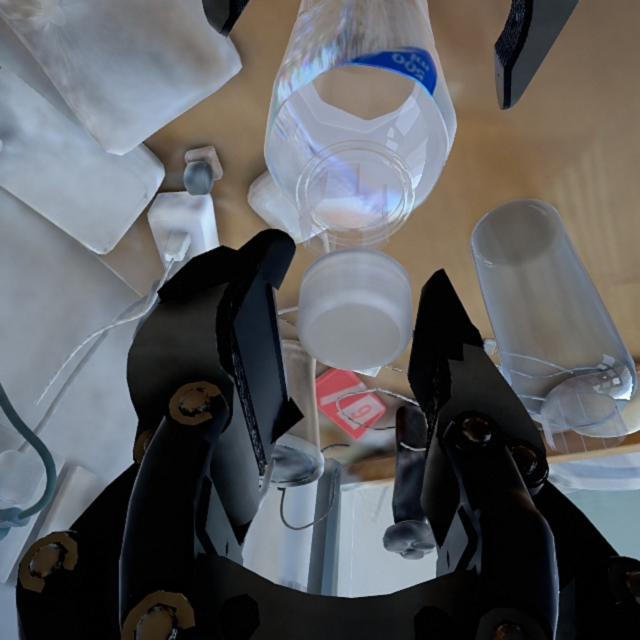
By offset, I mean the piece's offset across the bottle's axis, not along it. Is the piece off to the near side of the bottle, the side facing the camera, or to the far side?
far
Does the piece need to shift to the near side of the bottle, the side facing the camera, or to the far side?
near
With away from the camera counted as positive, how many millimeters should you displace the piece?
-14.4 mm
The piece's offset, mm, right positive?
3.8 mm
